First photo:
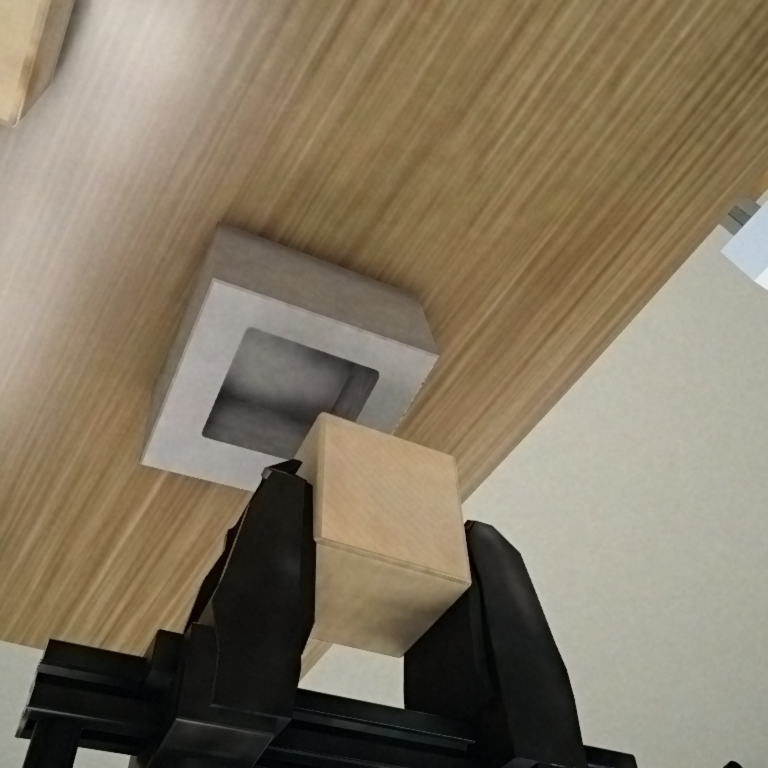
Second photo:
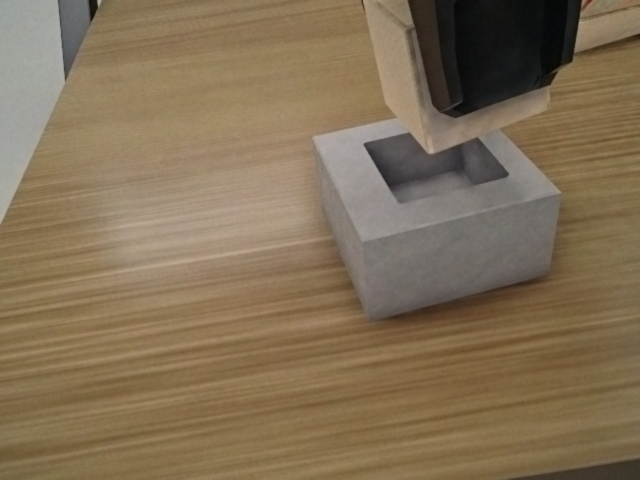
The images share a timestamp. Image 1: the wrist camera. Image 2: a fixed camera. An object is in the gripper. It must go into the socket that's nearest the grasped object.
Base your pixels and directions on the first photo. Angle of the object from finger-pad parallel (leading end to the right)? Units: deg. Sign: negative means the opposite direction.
0

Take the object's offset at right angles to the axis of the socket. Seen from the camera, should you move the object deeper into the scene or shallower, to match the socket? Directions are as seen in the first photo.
Shallower

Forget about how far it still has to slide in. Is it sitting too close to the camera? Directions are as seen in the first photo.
No

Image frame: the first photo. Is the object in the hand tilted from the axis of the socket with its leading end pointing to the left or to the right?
Right

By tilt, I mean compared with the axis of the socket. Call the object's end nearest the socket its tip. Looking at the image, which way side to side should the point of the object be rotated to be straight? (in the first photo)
Left

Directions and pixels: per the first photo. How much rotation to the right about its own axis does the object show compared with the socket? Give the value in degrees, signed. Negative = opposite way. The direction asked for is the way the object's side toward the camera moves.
-1

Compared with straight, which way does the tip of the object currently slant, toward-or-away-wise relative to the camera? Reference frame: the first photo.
Toward the camera

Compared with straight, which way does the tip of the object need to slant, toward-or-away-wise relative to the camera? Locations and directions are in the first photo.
Away from the camera
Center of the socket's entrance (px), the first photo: x=291, y=403
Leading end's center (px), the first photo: x=361, y=479
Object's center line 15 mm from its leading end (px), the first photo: x=361, y=537
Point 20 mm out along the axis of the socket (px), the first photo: x=295, y=461
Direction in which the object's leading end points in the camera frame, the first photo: [-0.03, -0.67, 0.75]
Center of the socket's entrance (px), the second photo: x=433, y=158
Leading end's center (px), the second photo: x=463, y=106
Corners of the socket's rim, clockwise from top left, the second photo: x=361, y=142, x=462, y=119, x=513, y=176, x=398, y=204
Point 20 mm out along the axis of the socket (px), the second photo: x=433, y=93
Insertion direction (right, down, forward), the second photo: [0.11, 0.77, 0.63]
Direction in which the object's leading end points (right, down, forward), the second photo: [0.26, 0.75, 0.60]
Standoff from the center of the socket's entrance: 23 mm
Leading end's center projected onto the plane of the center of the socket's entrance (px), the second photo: x=460, y=183
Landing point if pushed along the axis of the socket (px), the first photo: x=349, y=413
